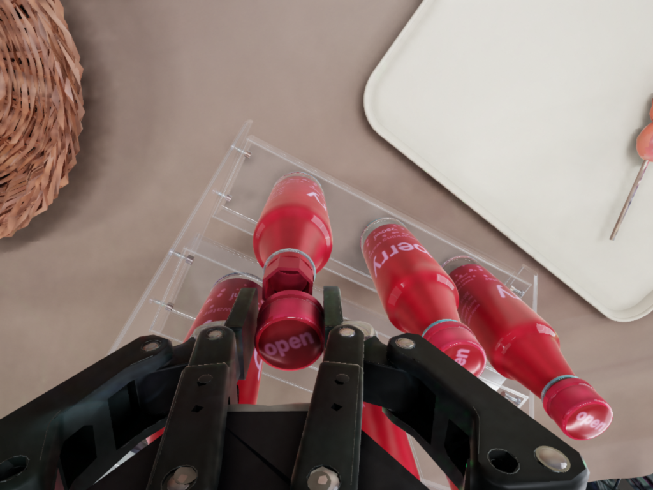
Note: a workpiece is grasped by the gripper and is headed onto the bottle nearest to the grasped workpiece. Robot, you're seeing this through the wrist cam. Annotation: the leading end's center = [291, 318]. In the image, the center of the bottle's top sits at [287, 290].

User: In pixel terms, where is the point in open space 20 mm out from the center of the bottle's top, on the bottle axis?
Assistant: [284, 313]
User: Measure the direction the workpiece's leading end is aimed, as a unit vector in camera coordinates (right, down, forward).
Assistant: [-0.04, -0.41, 0.91]
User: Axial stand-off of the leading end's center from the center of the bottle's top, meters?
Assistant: 0.0090 m
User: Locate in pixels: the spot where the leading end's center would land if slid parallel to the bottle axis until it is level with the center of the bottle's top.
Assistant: [292, 308]
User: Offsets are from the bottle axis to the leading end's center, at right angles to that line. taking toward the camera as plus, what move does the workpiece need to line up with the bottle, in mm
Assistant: +8.9 mm
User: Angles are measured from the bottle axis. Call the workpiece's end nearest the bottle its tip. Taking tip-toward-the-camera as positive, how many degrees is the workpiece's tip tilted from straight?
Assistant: 4 degrees
